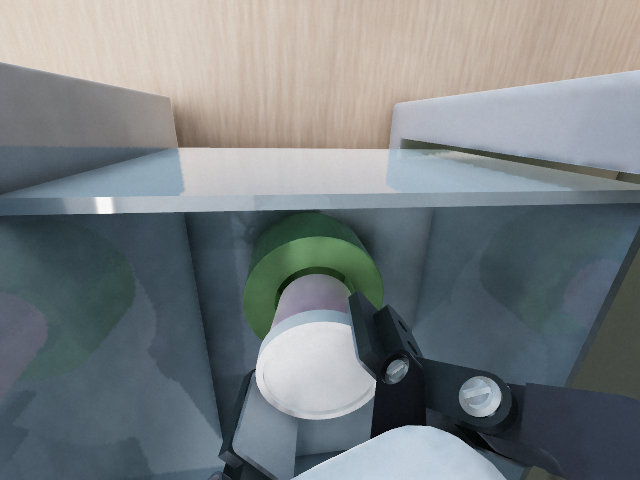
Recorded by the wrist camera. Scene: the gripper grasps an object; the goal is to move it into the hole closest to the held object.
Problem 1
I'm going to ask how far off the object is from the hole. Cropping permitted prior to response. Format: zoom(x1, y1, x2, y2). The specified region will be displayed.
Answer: zoom(210, 190, 430, 410)
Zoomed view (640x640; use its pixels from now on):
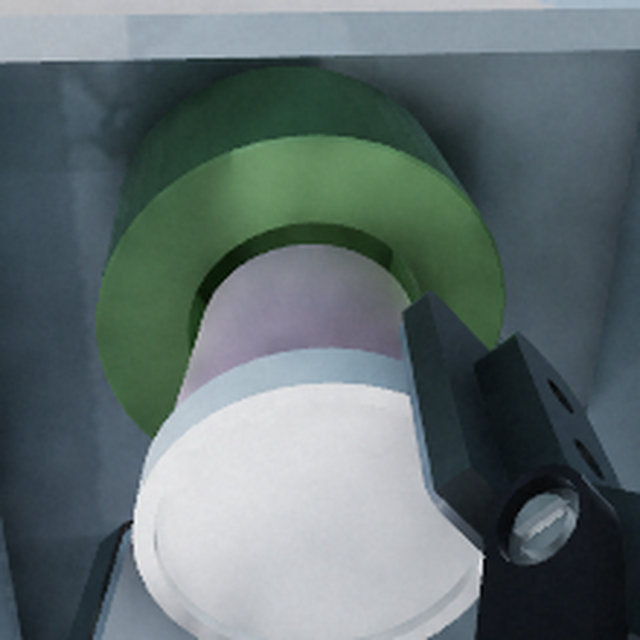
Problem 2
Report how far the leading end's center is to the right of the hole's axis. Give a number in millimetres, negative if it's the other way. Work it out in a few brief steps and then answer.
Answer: Leading end at (309, 339), hole at (307, 327)
Gap along the axis ≈ 7.1 mm
Pushed straight in, it lands at (305, 319)
Its miss has a component of 0.3 px left
Scale that way ≈ 4.71 px/mm
Offset = 0.3 / 4.71 = 0.1 mm
Final answer: -0.1
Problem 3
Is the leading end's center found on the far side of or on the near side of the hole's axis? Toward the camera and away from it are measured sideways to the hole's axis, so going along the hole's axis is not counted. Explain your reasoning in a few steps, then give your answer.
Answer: Leading end at (309, 339), hole at (307, 327)
Gap along the axis ≈ 7.1 mm
Pushed straight in, it lands at (305, 319)
Its miss has a component of 8.4 px to the near side
Scale that way ≈ 3.92 px/mm
Offset = 8.4 / 3.92 = 2.1 mm
Final answer: Near side
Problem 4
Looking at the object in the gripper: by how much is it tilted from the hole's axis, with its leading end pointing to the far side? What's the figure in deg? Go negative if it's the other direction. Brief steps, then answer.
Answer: If it were straight, the object would be seen about 36° from end-on
It's seen about 35° from end-on
Its back end leans 36 - 35 = 1° to the near side, so its leading end points to the far side
Final answer: +1
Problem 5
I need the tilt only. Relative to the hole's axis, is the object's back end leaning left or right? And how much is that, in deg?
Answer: 4 deg left
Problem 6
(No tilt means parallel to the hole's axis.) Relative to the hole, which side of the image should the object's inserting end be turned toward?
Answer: Left
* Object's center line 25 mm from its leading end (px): (315, 422)
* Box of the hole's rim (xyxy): [187, 222, 422, 421]
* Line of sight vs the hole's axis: 36 deg
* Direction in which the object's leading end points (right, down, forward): [-0.05, -0.38, 0.93]
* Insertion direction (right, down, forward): [-0.13, -0.38, 0.91]
